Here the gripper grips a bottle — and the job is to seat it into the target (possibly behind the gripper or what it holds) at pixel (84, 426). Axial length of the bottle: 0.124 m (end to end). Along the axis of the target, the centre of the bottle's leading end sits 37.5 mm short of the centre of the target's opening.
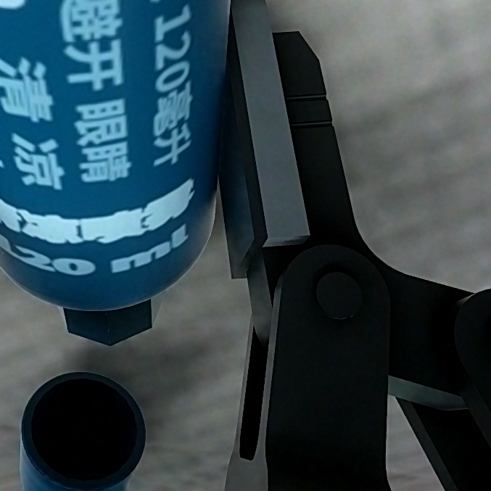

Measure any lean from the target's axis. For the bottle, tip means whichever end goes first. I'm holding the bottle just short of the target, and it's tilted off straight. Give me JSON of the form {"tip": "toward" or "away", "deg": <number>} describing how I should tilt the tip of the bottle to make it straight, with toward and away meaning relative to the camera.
{"tip": "toward", "deg": 11}
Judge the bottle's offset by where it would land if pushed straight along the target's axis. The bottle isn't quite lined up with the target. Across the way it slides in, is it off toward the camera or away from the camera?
away
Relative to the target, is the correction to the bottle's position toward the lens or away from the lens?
Toward the lens
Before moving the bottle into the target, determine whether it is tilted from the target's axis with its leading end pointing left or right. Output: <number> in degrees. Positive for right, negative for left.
10
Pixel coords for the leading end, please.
(109,293)
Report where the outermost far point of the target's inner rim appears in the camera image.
(94,380)
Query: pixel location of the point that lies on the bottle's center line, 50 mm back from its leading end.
(87,105)
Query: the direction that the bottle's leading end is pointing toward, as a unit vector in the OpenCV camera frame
[0.05, 0.73, 0.68]
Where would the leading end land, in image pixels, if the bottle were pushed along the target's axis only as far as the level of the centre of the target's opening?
(85,403)
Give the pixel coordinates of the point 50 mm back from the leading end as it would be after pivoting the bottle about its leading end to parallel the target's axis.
(157,78)
